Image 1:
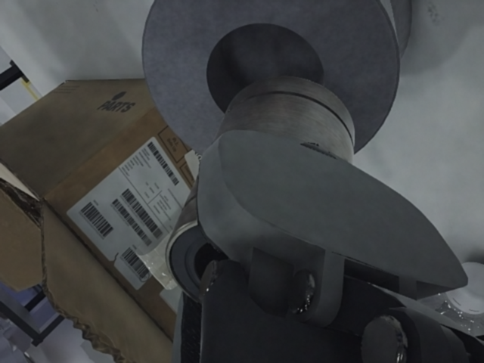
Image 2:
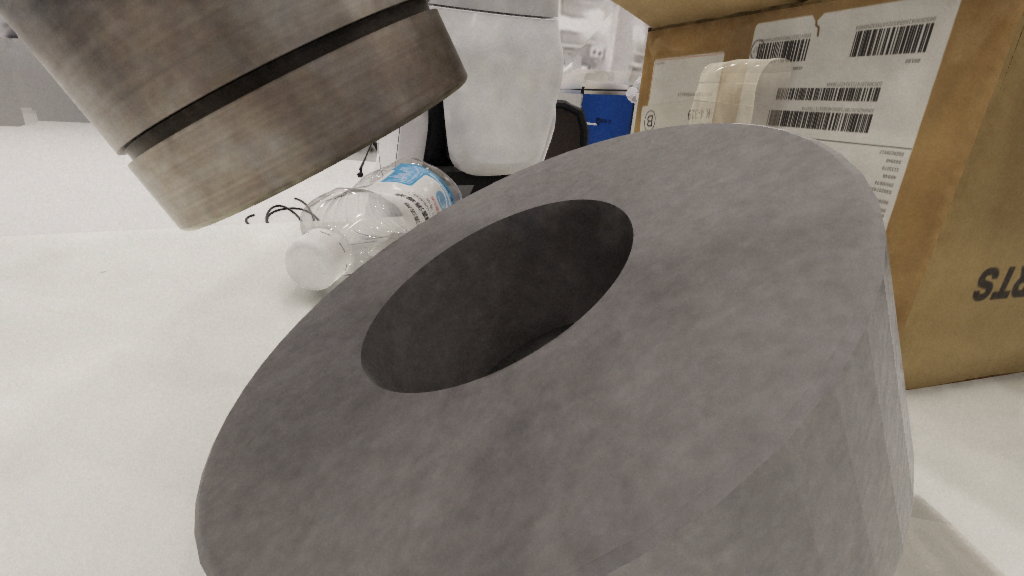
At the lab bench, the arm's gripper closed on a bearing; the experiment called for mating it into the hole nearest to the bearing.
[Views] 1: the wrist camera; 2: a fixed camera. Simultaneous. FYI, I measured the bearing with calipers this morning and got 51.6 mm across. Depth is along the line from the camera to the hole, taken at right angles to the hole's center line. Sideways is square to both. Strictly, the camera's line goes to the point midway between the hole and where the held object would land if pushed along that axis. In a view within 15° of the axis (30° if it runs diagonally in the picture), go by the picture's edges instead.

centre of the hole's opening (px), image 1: (264, 82)
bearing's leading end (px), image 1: (287, 134)
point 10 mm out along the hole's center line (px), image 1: (260, 93)
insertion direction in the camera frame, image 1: [0.19, -0.65, 0.73]
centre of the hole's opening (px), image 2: (489, 280)
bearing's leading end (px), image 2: (331, 149)
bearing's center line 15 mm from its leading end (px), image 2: (276, 60)
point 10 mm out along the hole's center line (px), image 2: (462, 234)
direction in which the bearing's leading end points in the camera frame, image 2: [0.41, 0.79, 0.44]
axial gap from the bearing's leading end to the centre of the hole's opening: 31.2 mm
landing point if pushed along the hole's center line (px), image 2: (427, 292)
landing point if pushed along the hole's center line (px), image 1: (295, 94)

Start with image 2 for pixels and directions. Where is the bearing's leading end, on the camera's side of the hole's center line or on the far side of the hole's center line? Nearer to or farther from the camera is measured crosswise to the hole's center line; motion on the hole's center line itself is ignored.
far side

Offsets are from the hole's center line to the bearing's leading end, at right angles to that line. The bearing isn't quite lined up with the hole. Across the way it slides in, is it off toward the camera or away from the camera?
away

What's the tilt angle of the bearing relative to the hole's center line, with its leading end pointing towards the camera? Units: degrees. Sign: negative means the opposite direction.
0

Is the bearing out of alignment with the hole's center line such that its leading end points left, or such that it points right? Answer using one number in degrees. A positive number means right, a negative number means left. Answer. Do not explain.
-2

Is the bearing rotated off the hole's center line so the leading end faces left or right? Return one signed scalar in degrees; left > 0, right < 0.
2

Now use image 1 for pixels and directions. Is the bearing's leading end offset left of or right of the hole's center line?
right
